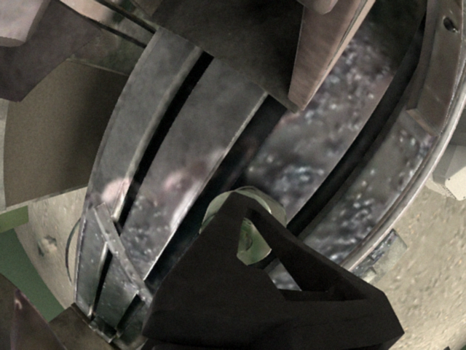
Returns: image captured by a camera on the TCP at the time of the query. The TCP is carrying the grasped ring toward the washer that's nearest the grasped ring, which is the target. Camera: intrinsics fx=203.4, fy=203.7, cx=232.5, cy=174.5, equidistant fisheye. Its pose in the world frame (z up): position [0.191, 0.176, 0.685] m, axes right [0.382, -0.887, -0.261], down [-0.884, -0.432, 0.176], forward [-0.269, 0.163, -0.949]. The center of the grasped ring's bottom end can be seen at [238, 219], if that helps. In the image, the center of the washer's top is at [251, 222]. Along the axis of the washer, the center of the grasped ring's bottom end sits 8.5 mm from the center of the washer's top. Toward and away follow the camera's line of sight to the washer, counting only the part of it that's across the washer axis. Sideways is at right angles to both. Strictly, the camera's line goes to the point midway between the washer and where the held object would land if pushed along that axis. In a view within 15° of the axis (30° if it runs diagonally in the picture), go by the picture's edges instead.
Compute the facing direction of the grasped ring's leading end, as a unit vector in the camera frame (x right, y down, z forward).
[0.09, -0.40, 0.91]
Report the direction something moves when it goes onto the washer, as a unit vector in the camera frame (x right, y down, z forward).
[0.26, -0.18, 0.95]
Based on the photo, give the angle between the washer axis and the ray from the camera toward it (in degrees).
25°
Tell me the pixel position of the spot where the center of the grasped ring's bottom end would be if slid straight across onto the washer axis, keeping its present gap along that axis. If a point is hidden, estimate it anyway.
[248, 227]
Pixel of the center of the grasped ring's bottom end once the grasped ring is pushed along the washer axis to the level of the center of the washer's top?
[241, 214]
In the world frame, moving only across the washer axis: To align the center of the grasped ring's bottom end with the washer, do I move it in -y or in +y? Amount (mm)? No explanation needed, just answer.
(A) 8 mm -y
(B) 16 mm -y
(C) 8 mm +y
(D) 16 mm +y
A
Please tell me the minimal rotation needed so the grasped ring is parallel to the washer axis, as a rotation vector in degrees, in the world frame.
[-14, 8, 0]
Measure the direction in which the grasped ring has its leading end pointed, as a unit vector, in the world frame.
[0.14, 0.24, -0.96]
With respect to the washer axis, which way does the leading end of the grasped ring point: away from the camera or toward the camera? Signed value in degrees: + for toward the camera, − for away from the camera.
8
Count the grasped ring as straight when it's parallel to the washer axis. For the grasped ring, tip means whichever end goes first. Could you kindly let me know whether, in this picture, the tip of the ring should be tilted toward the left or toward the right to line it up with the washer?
The tip should be tilted toward the right.
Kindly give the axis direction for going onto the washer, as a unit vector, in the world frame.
[0.00, 0.00, -1.00]
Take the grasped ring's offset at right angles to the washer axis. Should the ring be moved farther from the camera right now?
Yes
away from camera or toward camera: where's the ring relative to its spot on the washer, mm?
toward camera, 2 mm
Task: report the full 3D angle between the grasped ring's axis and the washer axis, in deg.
16°
